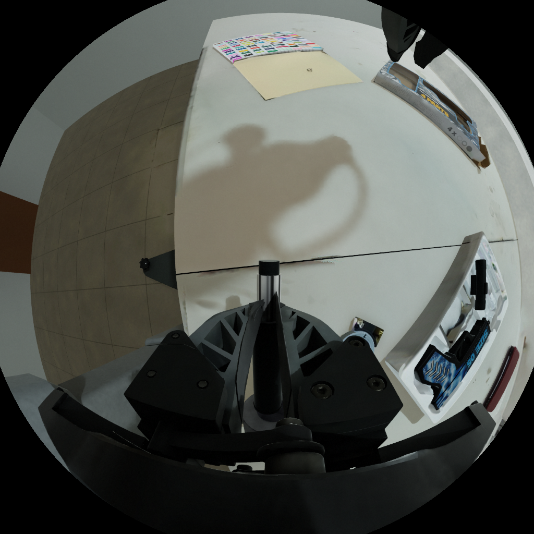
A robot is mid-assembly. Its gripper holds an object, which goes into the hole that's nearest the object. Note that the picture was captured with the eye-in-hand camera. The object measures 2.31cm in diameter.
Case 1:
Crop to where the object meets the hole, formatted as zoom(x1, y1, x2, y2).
zoom(170, 300, 320, 450)
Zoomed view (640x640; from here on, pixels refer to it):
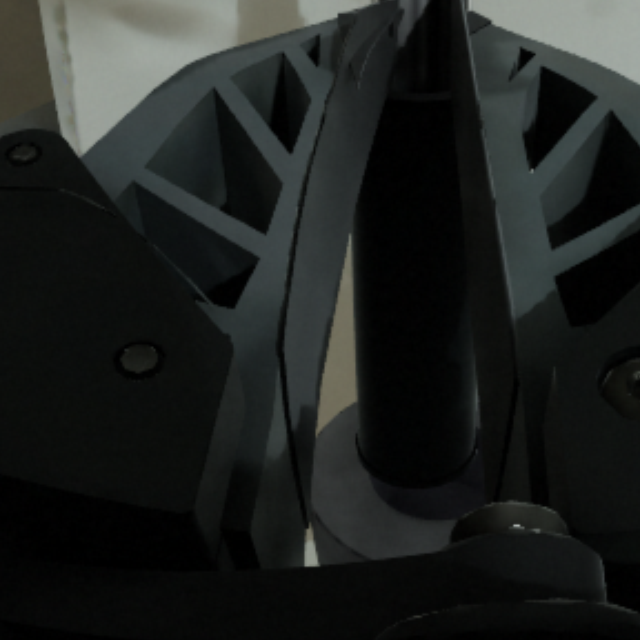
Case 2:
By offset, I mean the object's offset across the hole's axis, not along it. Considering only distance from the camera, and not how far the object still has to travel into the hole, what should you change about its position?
Move it farther from the camera
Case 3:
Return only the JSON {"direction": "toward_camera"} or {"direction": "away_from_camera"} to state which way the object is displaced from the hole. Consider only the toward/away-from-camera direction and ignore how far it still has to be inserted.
{"direction": "toward_camera"}
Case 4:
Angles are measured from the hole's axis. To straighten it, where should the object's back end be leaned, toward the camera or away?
It should be leaned toward the camera.
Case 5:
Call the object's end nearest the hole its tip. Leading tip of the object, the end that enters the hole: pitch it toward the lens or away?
Away
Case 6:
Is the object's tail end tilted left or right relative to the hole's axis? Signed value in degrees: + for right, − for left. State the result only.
1
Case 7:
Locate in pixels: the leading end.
(416, 447)
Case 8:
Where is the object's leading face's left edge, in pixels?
(355, 446)
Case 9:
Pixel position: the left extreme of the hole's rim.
(368, 468)
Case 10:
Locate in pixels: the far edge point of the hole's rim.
(437, 419)
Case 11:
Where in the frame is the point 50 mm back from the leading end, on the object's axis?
(418, 245)
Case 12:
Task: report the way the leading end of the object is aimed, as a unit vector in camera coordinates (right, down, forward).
[-0.01, 0.99, 0.13]
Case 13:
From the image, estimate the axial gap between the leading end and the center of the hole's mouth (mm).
10 mm
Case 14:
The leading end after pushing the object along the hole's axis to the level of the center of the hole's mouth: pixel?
(417, 477)
